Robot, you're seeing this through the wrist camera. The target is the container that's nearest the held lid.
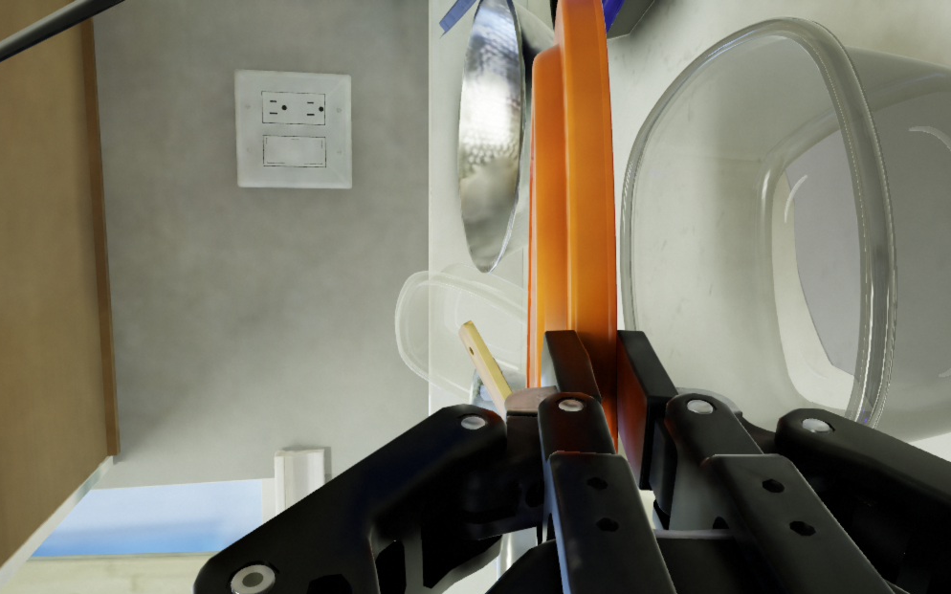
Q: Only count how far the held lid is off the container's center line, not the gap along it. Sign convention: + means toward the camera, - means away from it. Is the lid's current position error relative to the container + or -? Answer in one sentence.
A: The error is +.

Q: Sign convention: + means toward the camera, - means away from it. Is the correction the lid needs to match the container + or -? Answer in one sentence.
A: The correction is -.

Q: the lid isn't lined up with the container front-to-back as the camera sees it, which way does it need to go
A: back, away from the camera

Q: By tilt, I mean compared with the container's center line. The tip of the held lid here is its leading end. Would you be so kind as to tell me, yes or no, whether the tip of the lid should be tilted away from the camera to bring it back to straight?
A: Yes
